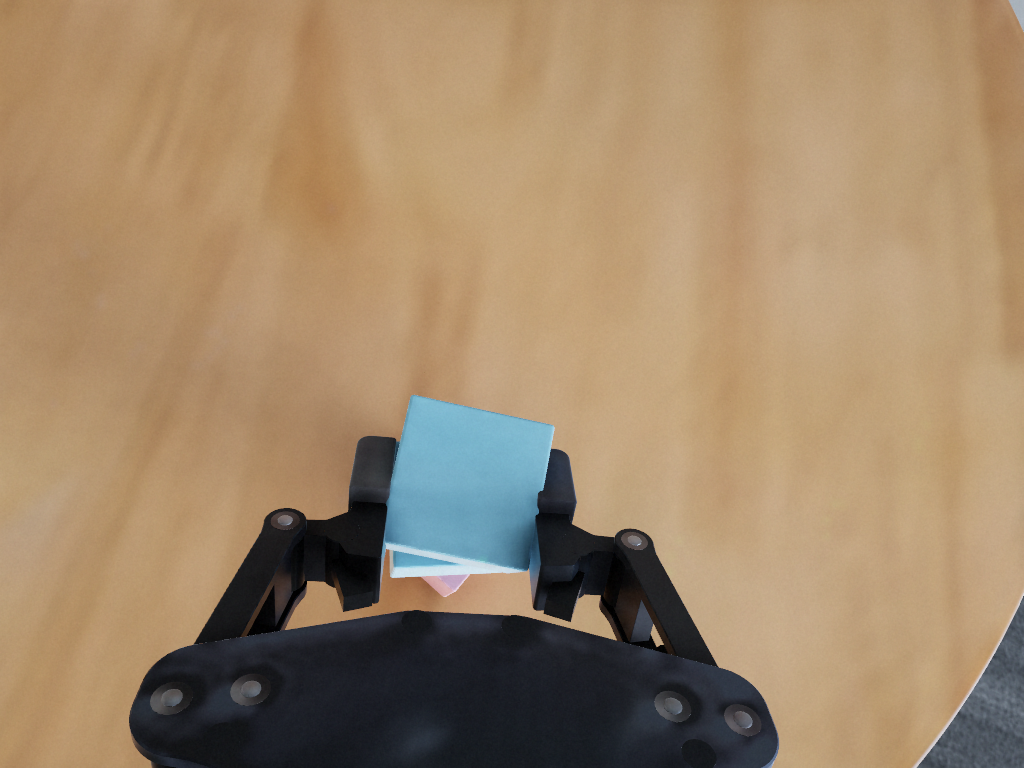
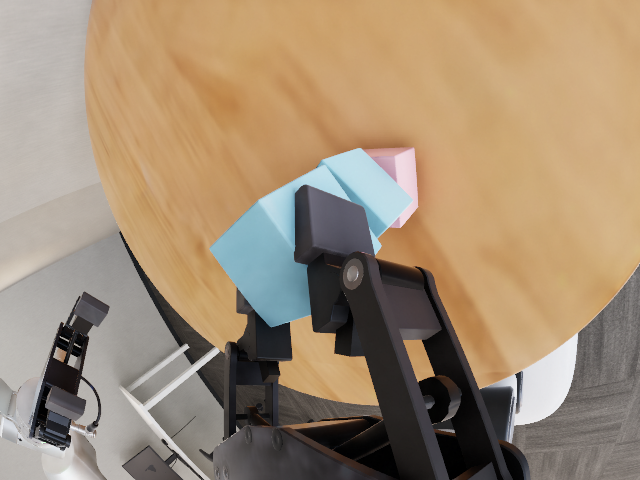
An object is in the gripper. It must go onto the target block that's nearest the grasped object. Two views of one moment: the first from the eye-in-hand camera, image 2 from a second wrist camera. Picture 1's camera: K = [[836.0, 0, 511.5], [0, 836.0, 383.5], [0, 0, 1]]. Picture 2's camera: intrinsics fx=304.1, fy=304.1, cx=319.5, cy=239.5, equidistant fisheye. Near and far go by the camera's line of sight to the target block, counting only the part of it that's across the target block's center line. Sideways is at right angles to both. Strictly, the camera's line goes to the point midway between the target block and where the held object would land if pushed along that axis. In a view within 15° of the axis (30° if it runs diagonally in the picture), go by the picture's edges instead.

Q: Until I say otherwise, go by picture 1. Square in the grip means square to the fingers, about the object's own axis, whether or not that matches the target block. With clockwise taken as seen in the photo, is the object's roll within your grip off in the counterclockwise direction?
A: No

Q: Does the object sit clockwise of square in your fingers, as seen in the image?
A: Yes

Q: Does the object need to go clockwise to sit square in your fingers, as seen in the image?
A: No

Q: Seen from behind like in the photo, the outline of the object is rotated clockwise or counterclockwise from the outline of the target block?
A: clockwise

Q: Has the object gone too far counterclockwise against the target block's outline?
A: No

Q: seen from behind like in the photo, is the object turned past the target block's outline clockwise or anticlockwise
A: clockwise

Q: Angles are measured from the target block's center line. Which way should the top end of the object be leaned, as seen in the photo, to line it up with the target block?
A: Right

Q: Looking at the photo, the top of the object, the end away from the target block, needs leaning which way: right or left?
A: right

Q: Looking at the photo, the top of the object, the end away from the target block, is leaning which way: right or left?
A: left

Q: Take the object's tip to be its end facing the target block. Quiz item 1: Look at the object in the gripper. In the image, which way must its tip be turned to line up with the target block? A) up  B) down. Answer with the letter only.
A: B
